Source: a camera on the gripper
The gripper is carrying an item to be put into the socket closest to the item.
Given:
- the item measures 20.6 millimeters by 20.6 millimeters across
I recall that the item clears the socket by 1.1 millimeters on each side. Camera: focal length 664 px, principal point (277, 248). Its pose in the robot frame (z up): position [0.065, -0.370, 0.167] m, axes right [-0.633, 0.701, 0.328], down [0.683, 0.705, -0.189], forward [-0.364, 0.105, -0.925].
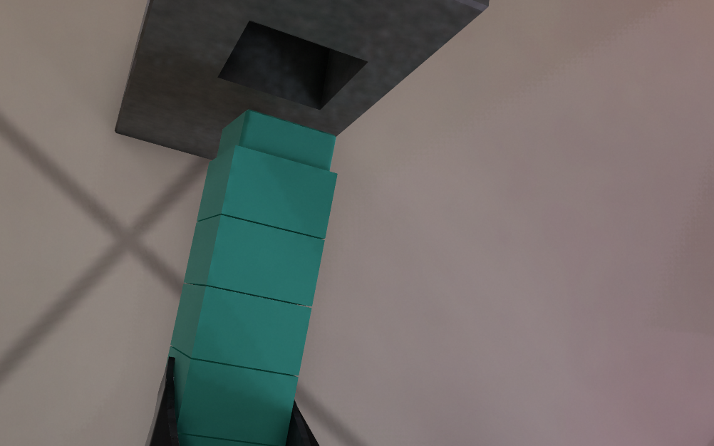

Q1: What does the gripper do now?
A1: Swing the item's back end 9° towards the camera, pivoting on its leading end. Roll it 2° counterclockwise, as seen from its back end. Shift the item 9 mm towards the camera. Then push it straight in.

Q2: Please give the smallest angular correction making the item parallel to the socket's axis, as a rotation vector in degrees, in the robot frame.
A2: [5, -8, -1]

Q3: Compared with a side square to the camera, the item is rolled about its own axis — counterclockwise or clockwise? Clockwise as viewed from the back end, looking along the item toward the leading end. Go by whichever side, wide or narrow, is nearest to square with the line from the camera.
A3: Clockwise

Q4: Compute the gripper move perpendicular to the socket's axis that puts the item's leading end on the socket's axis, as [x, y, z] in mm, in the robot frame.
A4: [1.3, -2.0, 8.9]

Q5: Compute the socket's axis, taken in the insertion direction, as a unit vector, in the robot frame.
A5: [-0.85, -0.53, 0.00]

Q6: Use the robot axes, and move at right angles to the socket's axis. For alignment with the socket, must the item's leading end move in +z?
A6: Yes

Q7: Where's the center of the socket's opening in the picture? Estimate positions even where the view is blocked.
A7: (288, 70)

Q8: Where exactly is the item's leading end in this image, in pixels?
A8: (277, 131)

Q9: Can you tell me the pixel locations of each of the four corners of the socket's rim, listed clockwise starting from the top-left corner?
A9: (249, 20), (368, 61), (320, 110), (217, 77)

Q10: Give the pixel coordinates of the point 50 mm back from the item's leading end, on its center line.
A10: (227, 378)

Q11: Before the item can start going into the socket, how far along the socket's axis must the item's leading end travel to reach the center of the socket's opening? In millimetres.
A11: 9 mm

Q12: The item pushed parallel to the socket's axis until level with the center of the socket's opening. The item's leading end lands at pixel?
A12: (284, 92)

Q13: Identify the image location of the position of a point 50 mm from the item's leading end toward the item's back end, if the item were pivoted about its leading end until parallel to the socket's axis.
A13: (232, 380)
